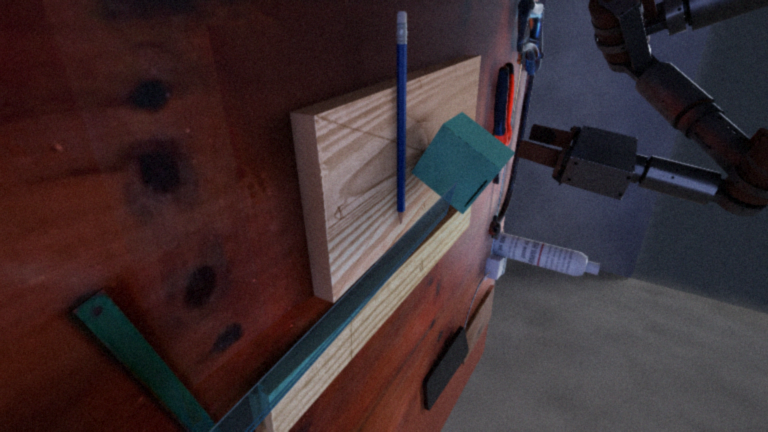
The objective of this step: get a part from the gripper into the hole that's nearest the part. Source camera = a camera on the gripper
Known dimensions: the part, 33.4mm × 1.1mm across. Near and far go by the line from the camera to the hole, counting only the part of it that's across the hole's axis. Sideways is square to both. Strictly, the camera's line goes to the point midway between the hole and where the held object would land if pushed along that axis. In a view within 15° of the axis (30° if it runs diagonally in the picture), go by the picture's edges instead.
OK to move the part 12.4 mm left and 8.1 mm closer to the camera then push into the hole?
Not yet. That move goes the wrong way. Roll the part 17° clockwise, as seen from its rear end. Shift the part 12.4 mm right and 8.1 mm closer to the camera. Then push it straight in.
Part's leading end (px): [451, 198]
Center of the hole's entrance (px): [475, 193]
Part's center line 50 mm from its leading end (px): [426, 225]
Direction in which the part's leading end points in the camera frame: [0.50, -0.43, 0.75]
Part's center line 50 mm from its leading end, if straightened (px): [426, 224]
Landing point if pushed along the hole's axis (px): [458, 190]
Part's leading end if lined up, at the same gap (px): [468, 202]
